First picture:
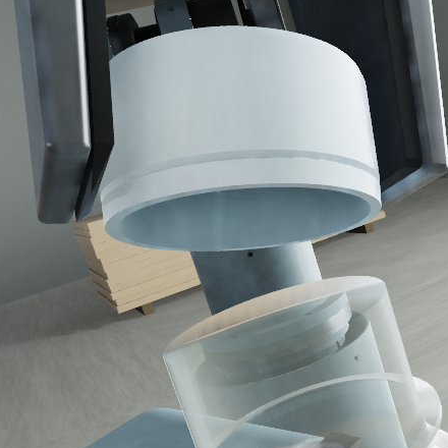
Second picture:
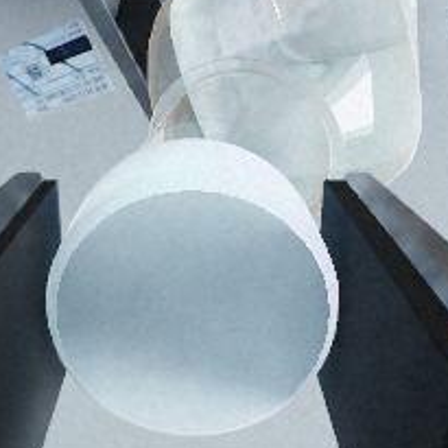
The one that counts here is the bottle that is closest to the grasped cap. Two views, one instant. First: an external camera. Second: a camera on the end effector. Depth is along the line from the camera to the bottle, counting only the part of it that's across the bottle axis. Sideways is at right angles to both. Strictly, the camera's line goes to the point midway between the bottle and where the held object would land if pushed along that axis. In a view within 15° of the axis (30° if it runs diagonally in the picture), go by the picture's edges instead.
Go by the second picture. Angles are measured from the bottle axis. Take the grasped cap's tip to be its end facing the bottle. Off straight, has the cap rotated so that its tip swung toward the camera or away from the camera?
Away from the camera
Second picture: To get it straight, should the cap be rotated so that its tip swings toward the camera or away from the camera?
Toward the camera
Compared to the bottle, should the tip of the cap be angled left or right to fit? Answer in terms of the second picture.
Right.
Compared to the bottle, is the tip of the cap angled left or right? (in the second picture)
Left.
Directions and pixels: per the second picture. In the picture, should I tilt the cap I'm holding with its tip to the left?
No
